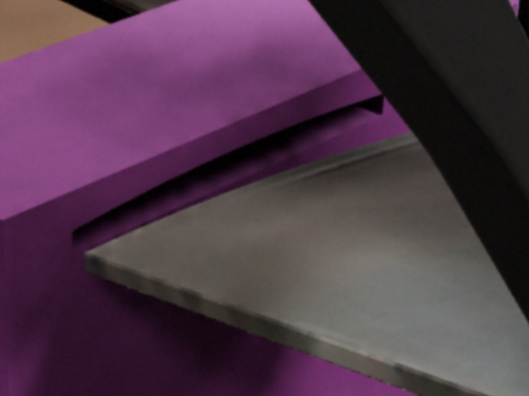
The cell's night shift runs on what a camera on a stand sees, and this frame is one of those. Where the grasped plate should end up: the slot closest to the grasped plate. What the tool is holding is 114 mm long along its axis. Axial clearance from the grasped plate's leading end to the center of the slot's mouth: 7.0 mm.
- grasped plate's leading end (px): [270, 190]
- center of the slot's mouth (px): [239, 163]
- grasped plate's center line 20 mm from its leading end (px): [370, 216]
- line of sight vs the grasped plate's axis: 39.9°
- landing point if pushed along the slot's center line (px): [232, 173]
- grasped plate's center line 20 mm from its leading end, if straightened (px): [386, 244]
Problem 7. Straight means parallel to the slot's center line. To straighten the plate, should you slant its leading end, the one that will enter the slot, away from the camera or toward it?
toward
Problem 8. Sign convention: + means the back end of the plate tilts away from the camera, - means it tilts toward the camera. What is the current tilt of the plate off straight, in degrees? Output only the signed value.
-14.7
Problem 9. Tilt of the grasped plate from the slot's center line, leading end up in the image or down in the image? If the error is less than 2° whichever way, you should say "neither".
down
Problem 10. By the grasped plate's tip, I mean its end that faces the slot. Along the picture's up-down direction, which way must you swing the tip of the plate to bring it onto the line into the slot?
Upward
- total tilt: 16.1°
